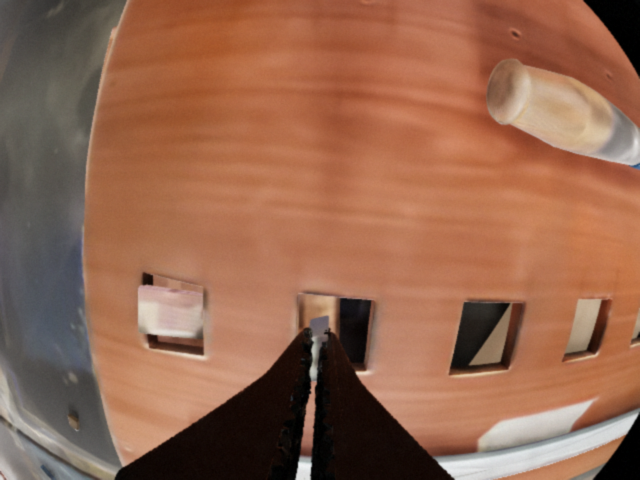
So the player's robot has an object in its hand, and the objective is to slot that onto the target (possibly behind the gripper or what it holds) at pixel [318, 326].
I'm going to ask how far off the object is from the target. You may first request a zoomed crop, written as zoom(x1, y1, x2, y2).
zoom(230, 190, 400, 360)
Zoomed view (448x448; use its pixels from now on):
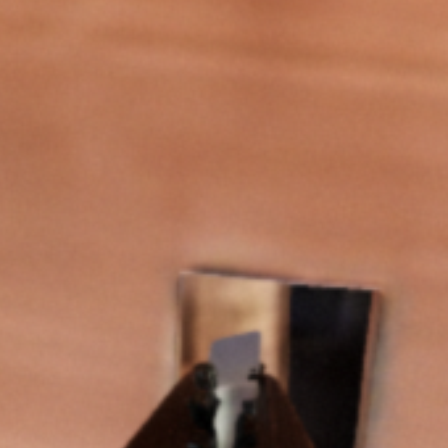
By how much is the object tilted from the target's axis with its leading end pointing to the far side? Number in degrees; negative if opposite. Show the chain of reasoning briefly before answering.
If it were straight, the object would be seen about 23° from end-on
It's seen about 35° from end-on
Its back end leans 35 - 23 = 12° to the far side, so its leading end points to the near side
Final answer: -12
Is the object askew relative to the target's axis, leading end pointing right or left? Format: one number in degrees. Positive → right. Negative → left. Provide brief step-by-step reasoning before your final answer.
Leading end at [231, 387]
10 mm back along its center line: [226, 435]
If it were straight, that would be at [228, 420]
The difference has a component of 0.3 px left
At about 8.5 px/mm, that's 0.3 / 8.5 = 0.0 mm
Its back end leans asin(0.0 / 10) = 0° that way
Final answer: 0
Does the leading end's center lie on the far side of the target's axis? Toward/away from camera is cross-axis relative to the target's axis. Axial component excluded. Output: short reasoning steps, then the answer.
Leading end at [231, 387], target at [232, 360]
Gap along the axis ≈ 29.9 mm
Pushed straight on, it lands at [238, 317]
Its miss has a component of 43.2 px to the near side
Scale that way ≈ 5.64 px/mm
Offset = 43.2 / 5.64 = 7.7 mm
Final answer: No
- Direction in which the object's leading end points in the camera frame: [0.05, -0.28, 0.96]
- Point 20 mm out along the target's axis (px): [228, 409]
